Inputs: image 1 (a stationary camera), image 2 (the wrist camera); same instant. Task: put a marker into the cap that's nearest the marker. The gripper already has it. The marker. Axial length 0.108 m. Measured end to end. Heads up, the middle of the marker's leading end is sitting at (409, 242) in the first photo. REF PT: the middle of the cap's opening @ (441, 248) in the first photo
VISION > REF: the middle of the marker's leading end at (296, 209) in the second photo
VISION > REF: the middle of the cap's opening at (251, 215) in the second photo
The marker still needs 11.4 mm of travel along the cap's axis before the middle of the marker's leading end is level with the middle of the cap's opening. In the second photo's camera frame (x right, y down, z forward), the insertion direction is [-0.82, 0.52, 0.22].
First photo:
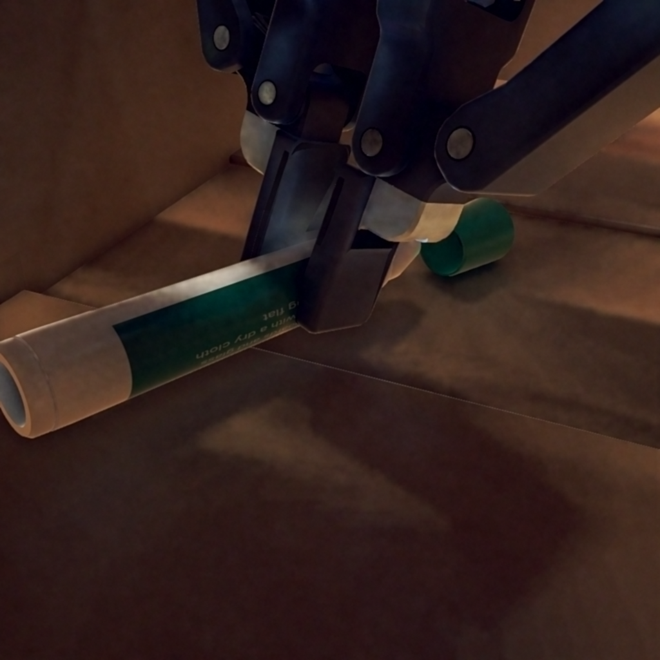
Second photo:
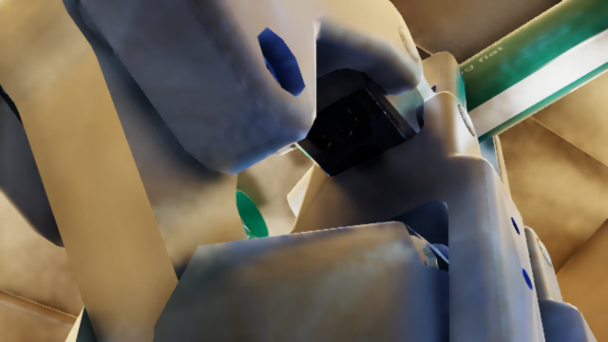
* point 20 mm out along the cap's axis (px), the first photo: (395, 268)
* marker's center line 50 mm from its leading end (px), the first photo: (268, 295)
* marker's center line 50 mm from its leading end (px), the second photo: (480, 98)
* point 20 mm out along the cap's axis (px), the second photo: (317, 174)
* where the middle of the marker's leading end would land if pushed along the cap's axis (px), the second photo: (258, 232)
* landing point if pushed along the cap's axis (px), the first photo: (434, 232)
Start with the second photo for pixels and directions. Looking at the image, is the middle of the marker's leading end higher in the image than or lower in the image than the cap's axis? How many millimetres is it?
lower, 5 mm
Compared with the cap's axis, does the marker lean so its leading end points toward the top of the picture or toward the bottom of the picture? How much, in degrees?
up, 1°
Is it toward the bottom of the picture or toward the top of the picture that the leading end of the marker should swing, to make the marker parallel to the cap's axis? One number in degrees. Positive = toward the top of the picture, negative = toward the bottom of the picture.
-1
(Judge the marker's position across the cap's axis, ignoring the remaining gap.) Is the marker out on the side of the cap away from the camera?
No
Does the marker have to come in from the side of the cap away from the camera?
No
